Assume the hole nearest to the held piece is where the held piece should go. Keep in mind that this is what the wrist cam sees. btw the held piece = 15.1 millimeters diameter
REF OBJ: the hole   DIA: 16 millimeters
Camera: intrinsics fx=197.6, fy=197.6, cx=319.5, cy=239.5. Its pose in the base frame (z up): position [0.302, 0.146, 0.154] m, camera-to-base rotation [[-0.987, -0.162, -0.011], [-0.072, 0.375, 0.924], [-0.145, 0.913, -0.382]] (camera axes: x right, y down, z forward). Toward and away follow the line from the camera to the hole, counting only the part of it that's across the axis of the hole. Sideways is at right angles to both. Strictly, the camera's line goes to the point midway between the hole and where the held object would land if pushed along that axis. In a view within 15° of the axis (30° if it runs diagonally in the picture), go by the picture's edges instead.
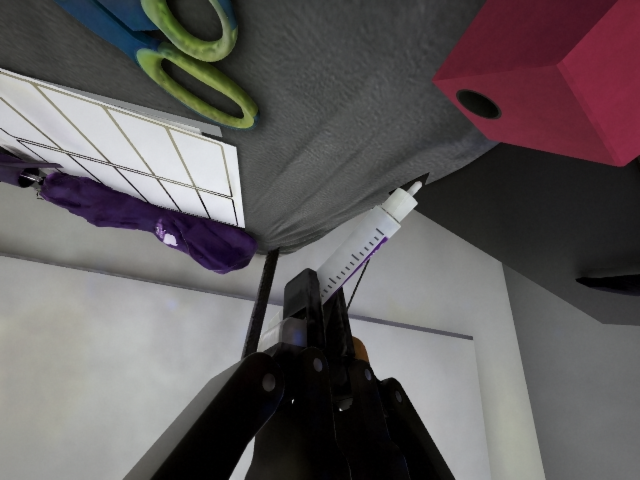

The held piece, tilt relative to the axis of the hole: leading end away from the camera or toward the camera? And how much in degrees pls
away, 14°

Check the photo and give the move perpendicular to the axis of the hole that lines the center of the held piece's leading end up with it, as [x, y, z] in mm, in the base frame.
[2.1, 0.1, -1.6]

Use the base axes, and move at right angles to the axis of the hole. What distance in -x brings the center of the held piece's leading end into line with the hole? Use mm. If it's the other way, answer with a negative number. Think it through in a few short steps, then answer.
Move right ≈ -2.6 mm, along [-0.84, 0.02, 0.54]
Move away from the camera ≈ 0.3 mm, along [-0.39, 0.68, -0.62]
x: -2.6 × -0.84 + 0.3 × -0.39 = 2.1 mm
Answer: -2.1

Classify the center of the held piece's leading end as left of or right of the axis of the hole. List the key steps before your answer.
Leading end at (420,182), hole at (477,104)
Gap along the axis ≈ 31.6 mm
Pushed straight in, it lands at (484,108)
Its miss has a component of 7.3 px right
Scale that way ≈ 2.79 px/mm
Offset = 7.3 / 2.79 = 2.6 mm
Answer: right

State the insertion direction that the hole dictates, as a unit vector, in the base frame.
[-0.38, -0.73, -0.56]

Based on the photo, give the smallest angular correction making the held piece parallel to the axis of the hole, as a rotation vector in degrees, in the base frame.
[-10, -2, 9]

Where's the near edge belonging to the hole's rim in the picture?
(484,96)

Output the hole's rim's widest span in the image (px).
44 px

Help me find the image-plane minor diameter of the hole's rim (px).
19 px

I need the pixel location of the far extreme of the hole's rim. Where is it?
(472,111)

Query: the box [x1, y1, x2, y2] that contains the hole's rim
[458, 91, 498, 117]

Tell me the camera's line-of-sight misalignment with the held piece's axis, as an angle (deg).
76°

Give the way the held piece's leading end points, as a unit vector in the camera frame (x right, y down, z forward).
[0.64, -0.73, -0.25]

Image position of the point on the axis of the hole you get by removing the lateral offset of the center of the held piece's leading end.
(415,178)
